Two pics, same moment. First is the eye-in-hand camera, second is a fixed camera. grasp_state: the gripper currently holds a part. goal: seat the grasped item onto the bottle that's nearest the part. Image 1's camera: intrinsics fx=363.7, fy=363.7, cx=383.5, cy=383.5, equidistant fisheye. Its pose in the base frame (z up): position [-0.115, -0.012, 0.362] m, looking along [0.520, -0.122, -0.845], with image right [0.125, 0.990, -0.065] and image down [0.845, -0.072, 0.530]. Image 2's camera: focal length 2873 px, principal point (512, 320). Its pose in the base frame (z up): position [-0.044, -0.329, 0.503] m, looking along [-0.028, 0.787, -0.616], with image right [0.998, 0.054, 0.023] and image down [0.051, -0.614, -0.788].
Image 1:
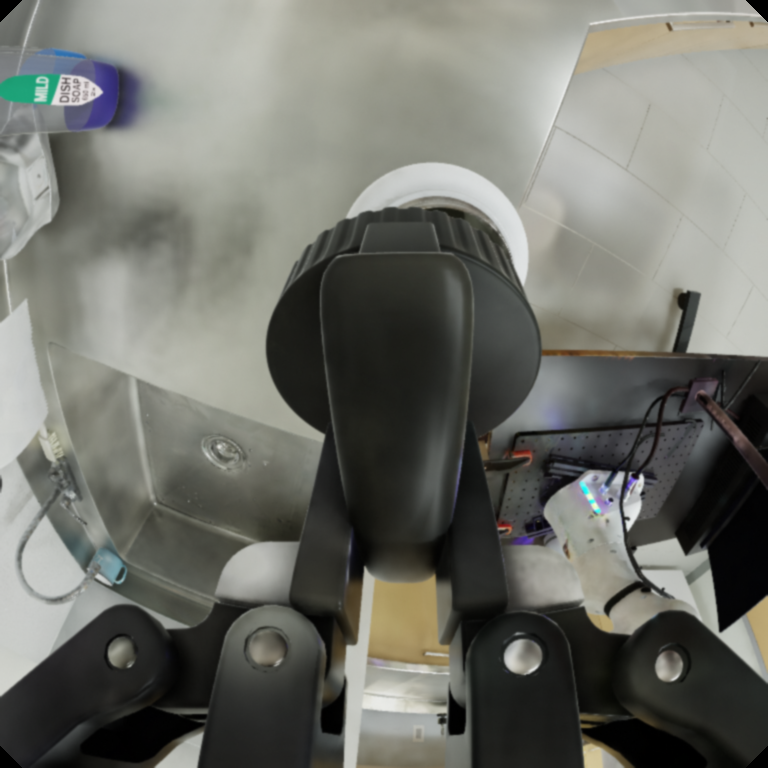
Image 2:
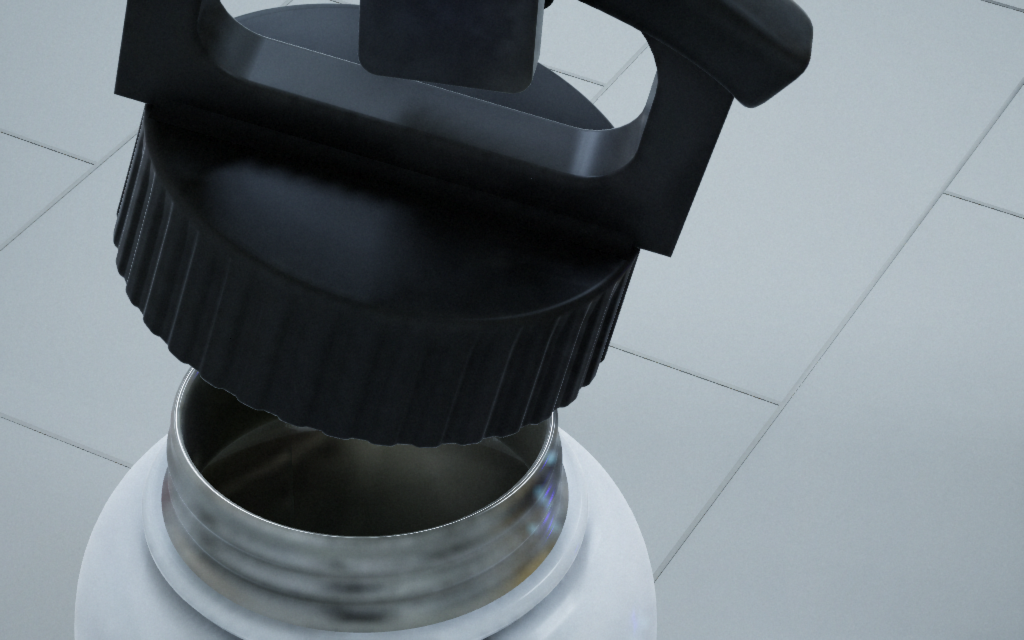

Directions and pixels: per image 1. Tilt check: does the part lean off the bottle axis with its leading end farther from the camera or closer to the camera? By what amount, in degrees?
closer, 13°
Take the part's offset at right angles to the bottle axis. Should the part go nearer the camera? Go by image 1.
Yes
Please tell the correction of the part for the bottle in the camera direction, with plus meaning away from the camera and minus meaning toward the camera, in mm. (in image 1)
-1 mm
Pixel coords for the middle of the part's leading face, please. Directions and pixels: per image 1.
(403, 323)
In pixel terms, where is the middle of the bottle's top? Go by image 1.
(440, 280)
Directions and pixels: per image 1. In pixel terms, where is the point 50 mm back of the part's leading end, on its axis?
(400, 479)
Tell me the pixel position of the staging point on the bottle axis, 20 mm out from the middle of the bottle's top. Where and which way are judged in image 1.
(445, 297)
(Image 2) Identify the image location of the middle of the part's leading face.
(364, 274)
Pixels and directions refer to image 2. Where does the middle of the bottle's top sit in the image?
(365, 410)
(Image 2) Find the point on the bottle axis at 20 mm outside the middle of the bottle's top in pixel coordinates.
(364, 303)
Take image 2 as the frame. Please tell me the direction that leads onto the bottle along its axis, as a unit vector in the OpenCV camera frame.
[-0.02, 0.79, 0.62]
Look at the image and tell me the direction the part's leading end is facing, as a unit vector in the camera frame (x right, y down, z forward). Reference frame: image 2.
[-0.24, 0.75, 0.62]
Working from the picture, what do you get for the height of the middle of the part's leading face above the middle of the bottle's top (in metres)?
0.035 m
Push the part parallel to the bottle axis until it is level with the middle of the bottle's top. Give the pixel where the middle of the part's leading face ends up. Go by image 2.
(366, 470)
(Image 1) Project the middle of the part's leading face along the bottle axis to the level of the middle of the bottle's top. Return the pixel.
(405, 287)
